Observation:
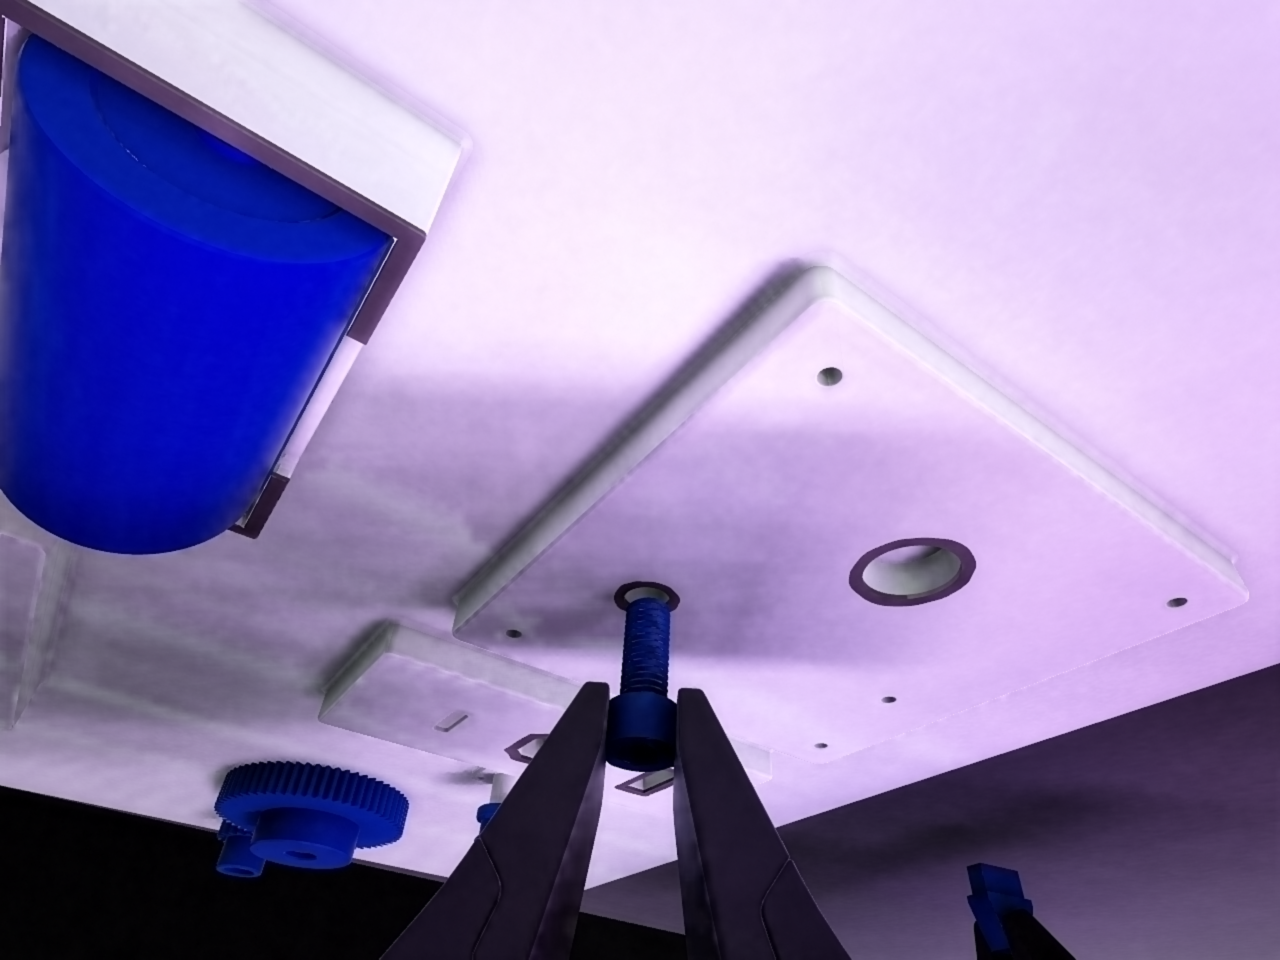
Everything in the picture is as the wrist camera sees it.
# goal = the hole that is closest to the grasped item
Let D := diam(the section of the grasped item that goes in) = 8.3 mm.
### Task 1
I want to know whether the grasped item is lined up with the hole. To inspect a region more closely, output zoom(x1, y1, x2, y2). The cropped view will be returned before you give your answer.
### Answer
zoom(530, 460, 830, 760)
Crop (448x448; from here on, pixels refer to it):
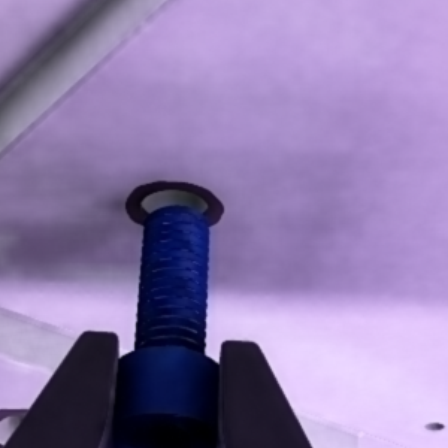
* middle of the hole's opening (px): (174, 208)
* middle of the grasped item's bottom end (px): (176, 224)
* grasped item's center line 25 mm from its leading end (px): (166, 414)
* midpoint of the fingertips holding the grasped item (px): (178, 352)
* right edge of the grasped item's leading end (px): (210, 226)
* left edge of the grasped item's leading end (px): (143, 223)
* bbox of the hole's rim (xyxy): [140, 190, 208, 226]
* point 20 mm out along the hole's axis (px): (168, 353)
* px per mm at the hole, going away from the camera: 4.1
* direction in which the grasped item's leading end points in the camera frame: [0.06, -0.71, 0.70]
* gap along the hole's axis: 4.3 mm
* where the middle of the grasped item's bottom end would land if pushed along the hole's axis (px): (178, 195)
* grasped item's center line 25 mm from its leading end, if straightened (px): (168, 420)
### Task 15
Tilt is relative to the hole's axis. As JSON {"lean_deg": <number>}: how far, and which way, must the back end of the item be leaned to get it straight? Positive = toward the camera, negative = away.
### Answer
{"lean_deg": -4}
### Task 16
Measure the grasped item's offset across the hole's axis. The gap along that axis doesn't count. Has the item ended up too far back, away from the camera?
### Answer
No
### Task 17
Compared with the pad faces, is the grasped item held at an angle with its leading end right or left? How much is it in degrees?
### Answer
0°
